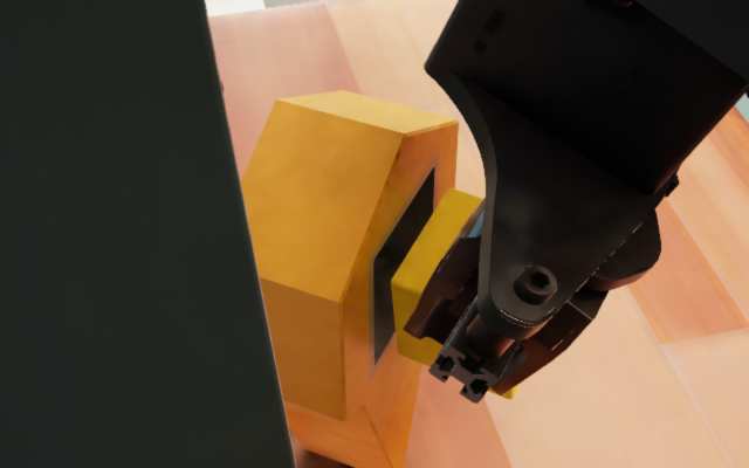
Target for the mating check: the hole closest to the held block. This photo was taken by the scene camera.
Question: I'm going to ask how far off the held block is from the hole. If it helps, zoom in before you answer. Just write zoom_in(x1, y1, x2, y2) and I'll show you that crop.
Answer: zoom_in(150, 68, 550, 468)
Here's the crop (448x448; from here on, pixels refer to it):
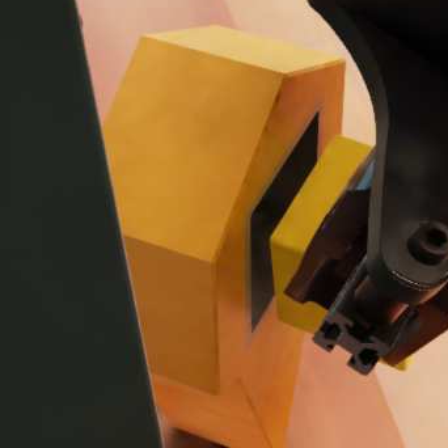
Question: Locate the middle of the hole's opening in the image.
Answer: (285, 221)
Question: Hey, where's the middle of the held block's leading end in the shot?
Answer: (305, 227)
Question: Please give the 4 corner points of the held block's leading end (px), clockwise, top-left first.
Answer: (335, 131), (337, 217), (275, 320), (267, 239)
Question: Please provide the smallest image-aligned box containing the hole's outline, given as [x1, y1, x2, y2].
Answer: [250, 108, 319, 334]
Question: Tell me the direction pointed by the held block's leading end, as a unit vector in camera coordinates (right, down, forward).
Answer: [-0.88, -0.33, 0.34]
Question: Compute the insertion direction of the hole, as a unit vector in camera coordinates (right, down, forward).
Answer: [-0.91, -0.27, 0.30]
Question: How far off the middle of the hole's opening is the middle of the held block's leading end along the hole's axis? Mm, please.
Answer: 4 mm
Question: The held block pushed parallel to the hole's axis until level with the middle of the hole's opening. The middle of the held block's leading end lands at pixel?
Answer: (288, 222)
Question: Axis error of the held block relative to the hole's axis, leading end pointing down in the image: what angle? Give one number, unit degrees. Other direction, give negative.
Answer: -4
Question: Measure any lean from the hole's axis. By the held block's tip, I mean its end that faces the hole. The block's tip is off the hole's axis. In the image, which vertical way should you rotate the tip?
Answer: Down
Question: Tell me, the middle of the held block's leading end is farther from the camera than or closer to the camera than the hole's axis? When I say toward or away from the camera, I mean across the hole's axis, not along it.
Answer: Farther
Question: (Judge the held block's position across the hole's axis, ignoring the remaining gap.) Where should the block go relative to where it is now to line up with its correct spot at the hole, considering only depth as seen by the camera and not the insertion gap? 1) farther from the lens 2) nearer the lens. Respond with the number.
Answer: 2
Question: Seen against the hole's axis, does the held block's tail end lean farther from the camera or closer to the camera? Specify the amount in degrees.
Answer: 2° closer
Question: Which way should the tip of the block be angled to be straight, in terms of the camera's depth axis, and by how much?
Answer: Toward the camera, 2°
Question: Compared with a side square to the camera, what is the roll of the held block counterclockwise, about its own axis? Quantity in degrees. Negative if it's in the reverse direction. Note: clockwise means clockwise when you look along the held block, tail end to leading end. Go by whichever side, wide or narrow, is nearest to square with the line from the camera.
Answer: -33
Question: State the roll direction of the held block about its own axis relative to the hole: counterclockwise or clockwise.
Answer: Counterclockwise
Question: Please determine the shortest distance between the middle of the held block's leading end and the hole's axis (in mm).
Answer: 3
